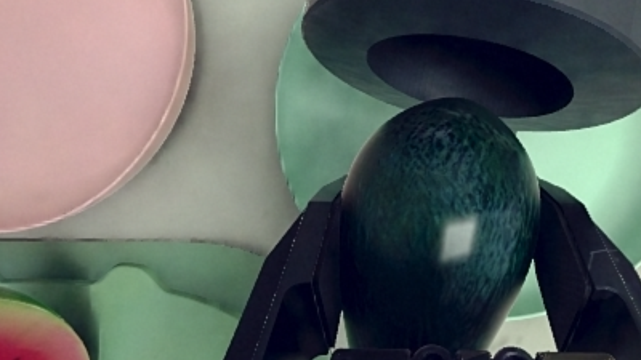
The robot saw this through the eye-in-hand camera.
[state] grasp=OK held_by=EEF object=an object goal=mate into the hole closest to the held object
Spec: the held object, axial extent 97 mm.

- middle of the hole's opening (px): (466, 85)
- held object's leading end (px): (462, 100)
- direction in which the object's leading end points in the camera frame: [0.21, -0.98, 0.05]
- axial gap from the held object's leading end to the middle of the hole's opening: 2.9 mm
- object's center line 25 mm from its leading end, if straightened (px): (445, 181)
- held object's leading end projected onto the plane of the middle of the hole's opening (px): (464, 91)

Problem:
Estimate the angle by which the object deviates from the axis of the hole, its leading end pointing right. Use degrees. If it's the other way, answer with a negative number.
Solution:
0

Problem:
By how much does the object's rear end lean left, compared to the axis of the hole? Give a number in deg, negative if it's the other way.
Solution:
0

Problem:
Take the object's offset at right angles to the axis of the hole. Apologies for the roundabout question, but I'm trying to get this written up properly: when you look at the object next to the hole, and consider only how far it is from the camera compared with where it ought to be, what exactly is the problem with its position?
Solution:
It's too far from the camera

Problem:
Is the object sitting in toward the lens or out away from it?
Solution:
out
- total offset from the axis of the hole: 5.3 mm
